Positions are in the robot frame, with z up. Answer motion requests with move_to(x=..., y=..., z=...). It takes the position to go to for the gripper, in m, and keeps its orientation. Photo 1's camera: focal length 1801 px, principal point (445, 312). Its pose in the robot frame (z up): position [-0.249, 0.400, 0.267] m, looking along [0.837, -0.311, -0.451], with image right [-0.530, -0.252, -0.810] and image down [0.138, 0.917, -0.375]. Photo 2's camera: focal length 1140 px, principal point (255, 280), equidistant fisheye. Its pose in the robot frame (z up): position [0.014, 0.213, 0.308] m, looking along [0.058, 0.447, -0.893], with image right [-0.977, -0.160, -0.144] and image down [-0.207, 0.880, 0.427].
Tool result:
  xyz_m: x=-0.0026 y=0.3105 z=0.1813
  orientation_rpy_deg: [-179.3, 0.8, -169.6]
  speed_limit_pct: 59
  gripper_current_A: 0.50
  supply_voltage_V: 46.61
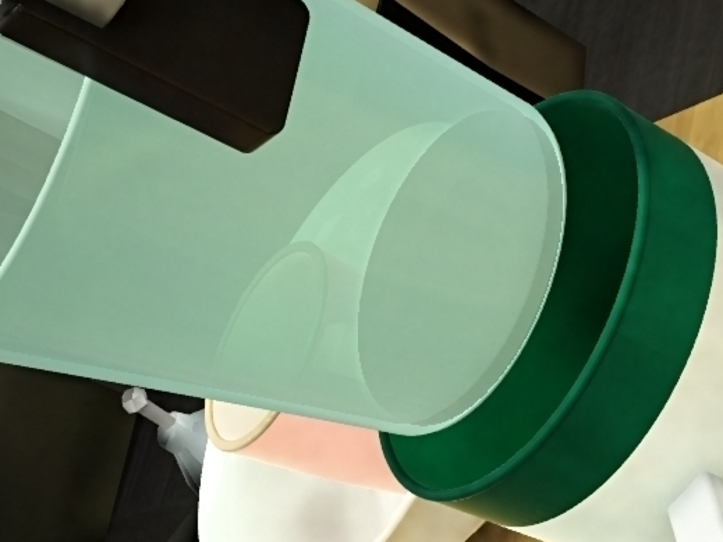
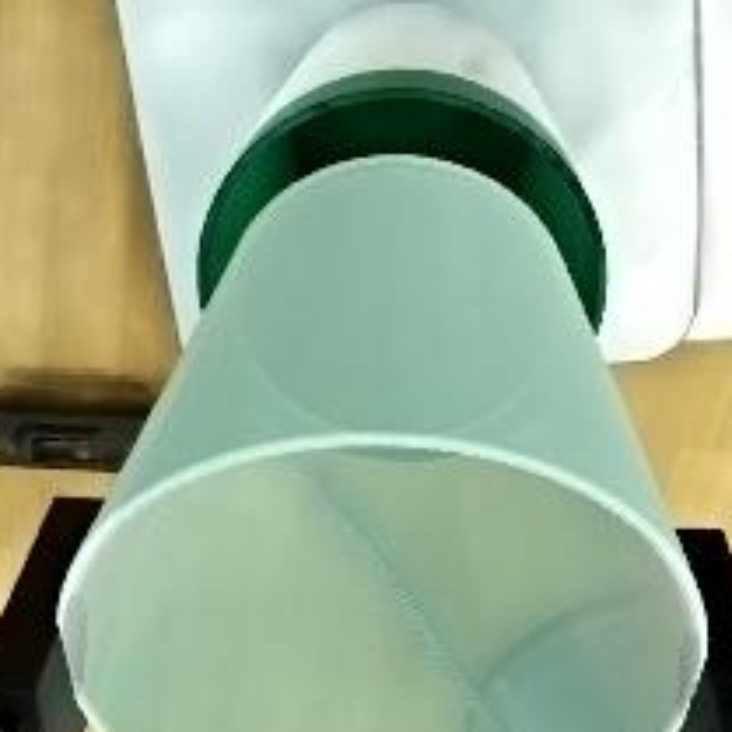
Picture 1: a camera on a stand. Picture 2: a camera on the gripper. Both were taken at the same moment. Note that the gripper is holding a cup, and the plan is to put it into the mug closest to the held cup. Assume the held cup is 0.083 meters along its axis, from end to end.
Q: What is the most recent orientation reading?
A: [-179.3, 0.8, -169.6]
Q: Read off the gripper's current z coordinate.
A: 0.1813 m
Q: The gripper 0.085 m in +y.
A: move_to(x=-0.0026, y=0.3955, z=0.1813)
